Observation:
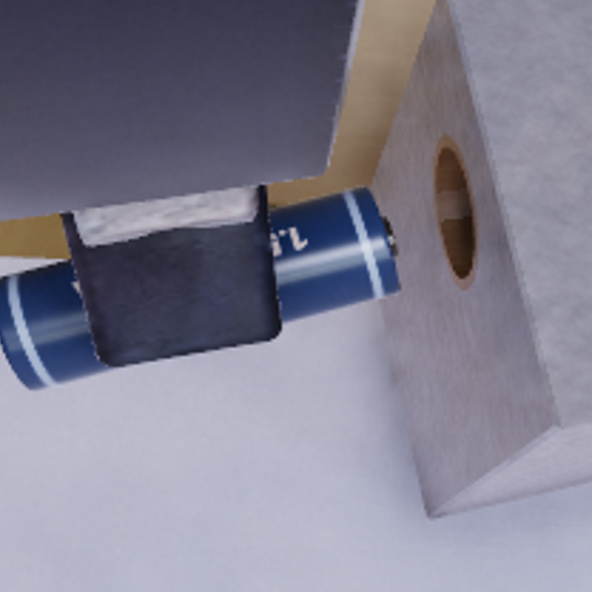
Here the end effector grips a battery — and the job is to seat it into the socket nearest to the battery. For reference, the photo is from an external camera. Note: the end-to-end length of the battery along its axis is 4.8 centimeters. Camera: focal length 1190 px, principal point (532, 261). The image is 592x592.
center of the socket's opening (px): (454, 213)
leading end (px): (393, 238)
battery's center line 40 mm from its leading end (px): (80, 324)
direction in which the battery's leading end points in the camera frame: [0.95, -0.27, 0.17]
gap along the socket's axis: 8.3 mm
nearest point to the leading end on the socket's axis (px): (392, 222)
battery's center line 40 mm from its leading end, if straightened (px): (65, 287)
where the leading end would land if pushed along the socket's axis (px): (455, 229)
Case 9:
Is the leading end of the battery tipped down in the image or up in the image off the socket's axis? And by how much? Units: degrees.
up, 7°
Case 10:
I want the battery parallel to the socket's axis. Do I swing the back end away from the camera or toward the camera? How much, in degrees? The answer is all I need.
toward, 8°
